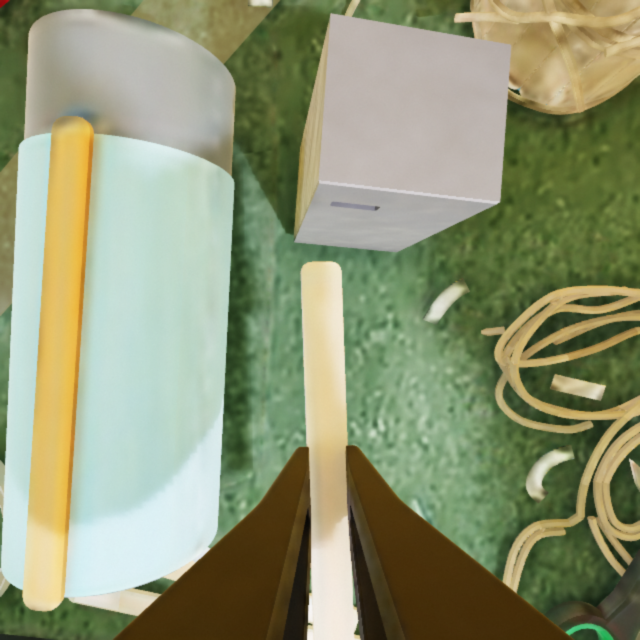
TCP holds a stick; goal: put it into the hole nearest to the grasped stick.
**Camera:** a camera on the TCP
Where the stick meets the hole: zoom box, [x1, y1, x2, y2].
[190, 120, 460, 390]
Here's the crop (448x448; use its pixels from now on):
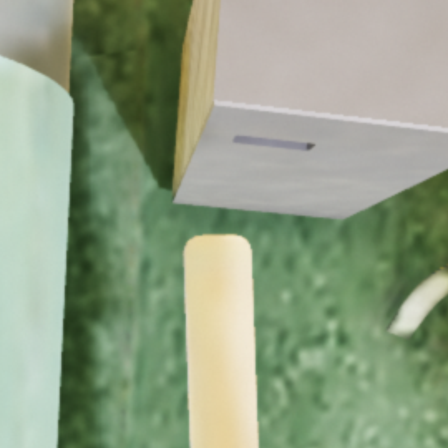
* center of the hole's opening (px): [273, 143]
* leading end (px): [216, 235]
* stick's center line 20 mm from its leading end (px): [221, 360]
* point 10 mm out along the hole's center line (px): [269, 204]
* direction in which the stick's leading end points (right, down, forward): [-0.03, -1.00, 0.00]
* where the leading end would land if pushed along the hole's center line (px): [224, 135]
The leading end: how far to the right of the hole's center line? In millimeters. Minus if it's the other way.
-8
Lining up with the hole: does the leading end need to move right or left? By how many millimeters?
8 mm right
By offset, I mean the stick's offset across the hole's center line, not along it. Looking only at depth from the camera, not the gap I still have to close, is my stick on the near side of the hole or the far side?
It's on the near side.
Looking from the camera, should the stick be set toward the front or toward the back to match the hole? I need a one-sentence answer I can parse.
It should be set toward the back.
